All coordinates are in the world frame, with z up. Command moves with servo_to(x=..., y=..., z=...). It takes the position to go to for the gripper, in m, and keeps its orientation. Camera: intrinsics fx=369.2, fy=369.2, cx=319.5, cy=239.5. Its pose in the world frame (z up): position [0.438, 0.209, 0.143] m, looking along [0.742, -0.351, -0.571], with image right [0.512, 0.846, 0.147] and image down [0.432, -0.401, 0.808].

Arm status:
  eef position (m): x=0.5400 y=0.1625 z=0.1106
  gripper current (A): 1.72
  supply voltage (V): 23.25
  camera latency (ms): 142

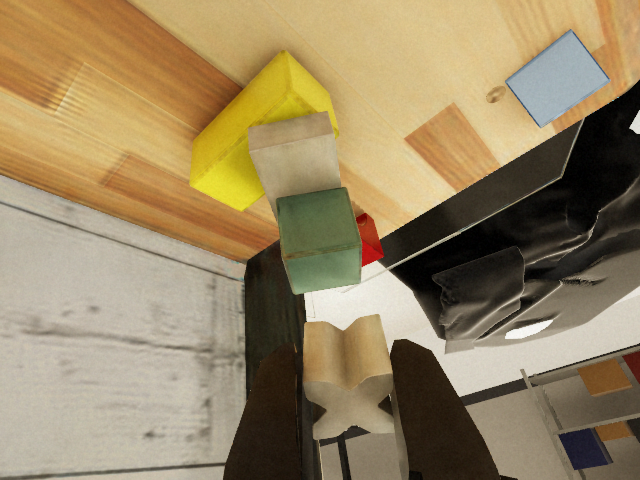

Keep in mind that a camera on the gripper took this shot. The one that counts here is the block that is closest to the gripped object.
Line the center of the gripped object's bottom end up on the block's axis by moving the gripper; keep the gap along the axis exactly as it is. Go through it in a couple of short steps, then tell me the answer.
Now at x=0.5400 y=0.1625 z=0.1106
Move by x=-0.0011 y=-0.0019 z=0.0000
x: 0.5400 - 0.0011 = 0.5389
y: 0.1625 - 0.0019 = 0.1606
z: 0.1106 + 0.0000 = 0.1106
Answer: servo_to(x=0.5389, y=0.1606, z=0.1106)

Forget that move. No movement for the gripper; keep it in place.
servo_to(x=0.5400, y=0.1625, z=0.1106)

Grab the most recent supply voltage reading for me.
23.25 V
